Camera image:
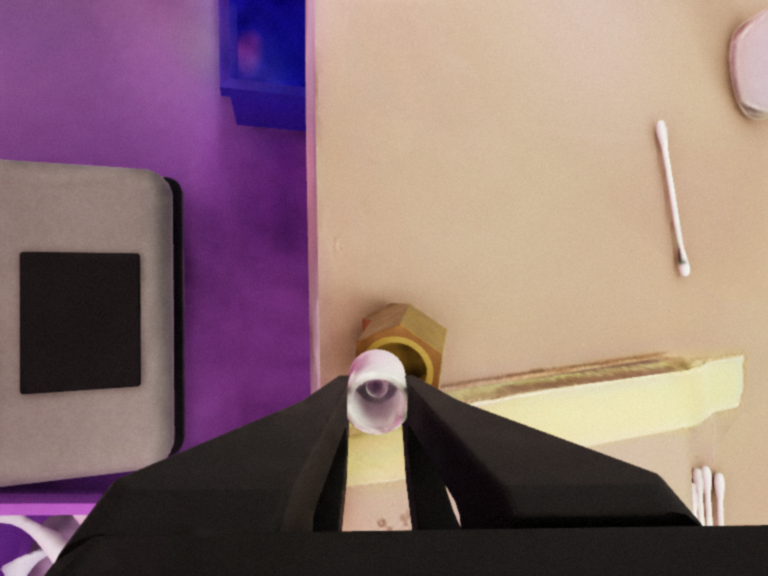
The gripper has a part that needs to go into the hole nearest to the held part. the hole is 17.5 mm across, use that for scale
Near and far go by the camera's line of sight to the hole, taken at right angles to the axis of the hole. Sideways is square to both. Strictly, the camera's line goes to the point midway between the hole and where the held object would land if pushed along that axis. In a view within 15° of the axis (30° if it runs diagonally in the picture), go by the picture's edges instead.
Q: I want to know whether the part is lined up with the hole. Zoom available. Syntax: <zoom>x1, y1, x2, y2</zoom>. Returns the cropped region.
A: <zoom>290, 290, 470, 470</zoom>
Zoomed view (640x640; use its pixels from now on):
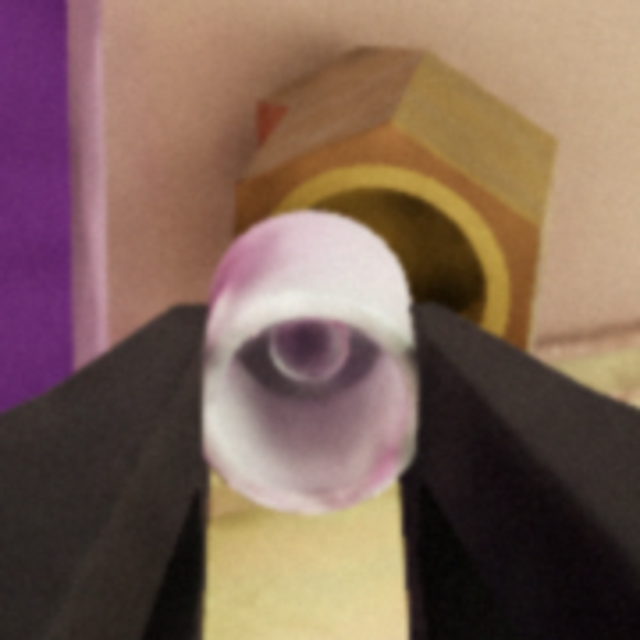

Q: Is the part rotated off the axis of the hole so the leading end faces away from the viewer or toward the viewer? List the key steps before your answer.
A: Leading end at (308, 303)
10 mm back along its center line: (309, 359)
If it were straight, that would be at (279, 363)
The difference has a component of 14.7 px toward the viewer
At about 12.02 px/mm, that's 14.7 / 12.02 = 1.2 mm
Its rear end leans asin(1.2 / 10) = 7° that way, so its leading end points away from the viewer
So: Away
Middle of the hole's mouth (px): (379, 287)
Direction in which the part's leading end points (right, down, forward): [-0.02, -0.21, 0.98]
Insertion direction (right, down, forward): [0.20, -0.25, 0.95]
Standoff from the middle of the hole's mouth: 4.4 mm
